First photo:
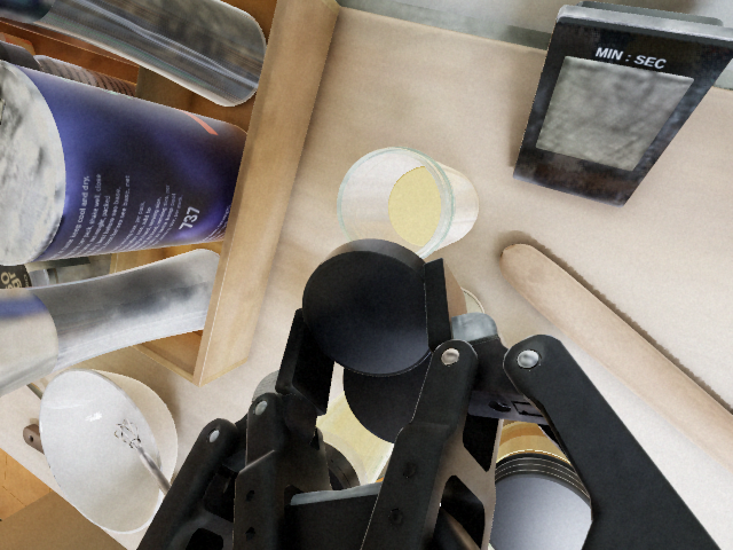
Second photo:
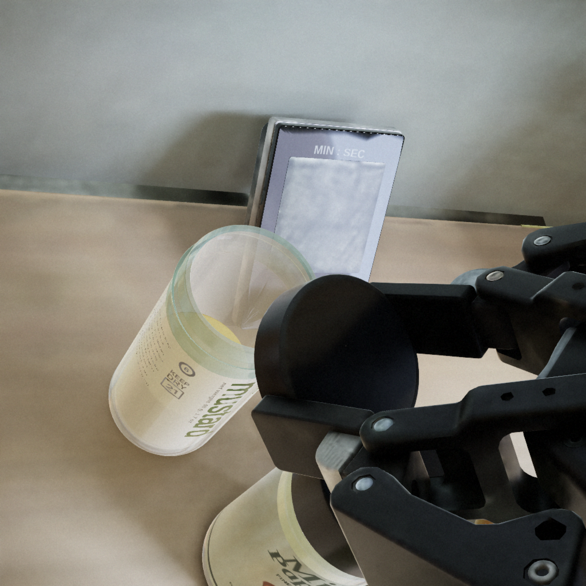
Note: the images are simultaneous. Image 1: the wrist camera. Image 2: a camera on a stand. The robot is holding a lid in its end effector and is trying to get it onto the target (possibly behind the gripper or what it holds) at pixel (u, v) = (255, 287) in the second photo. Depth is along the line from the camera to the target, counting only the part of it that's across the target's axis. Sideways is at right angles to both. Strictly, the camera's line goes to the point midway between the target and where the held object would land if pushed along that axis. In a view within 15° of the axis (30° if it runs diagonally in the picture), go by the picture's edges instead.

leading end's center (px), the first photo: (376, 302)
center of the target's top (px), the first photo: (388, 207)
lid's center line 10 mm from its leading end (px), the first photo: (369, 315)
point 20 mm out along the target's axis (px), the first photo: (369, 207)
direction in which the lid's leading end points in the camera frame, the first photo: [0.25, -0.41, 0.88]
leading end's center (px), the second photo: (327, 368)
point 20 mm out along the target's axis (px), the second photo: (279, 256)
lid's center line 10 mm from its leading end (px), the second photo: (348, 361)
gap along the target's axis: 13.9 mm
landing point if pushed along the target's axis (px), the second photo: (307, 386)
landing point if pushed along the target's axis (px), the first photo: (388, 294)
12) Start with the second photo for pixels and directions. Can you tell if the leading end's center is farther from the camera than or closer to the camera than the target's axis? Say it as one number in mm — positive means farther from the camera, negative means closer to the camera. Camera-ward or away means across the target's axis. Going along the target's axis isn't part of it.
-13.7
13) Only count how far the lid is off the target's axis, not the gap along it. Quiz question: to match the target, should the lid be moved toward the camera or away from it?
Away from it
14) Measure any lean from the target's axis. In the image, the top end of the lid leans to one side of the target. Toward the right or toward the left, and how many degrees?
Toward the right, 16°
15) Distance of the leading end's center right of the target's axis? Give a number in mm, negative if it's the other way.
+32.4
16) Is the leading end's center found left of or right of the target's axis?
right
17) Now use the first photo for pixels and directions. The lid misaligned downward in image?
Yes
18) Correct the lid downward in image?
No
